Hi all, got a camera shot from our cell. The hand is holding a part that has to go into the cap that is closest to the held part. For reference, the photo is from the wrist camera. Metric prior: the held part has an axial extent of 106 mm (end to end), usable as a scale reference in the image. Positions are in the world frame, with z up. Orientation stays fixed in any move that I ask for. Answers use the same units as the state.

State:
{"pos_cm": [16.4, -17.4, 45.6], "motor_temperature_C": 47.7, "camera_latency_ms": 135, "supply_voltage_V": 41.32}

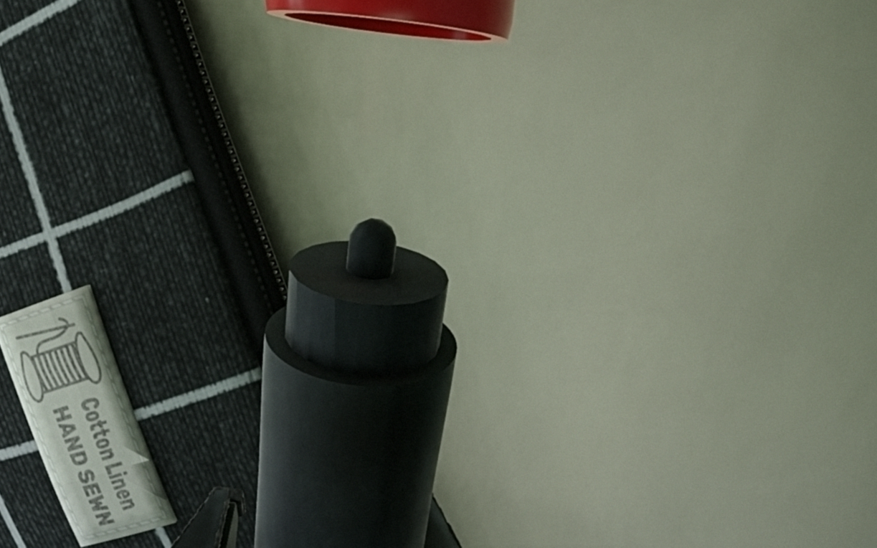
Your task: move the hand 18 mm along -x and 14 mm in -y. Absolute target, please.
[14.6, -18.8, 45.6]
